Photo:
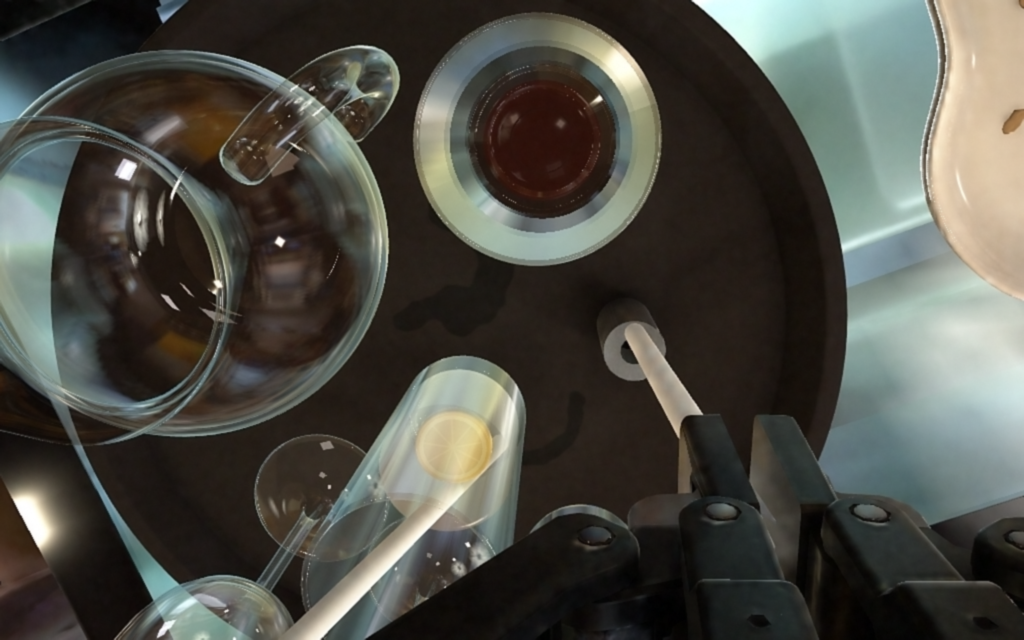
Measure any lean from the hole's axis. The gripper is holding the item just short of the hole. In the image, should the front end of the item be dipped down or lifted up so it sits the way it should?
up
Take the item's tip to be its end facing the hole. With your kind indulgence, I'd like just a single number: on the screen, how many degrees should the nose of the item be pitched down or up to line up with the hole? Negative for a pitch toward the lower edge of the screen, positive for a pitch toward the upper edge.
+4°
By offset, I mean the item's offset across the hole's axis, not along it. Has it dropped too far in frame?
No
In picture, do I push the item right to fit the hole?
Yes
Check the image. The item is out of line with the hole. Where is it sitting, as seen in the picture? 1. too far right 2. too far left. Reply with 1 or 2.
2
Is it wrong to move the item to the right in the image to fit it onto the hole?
No
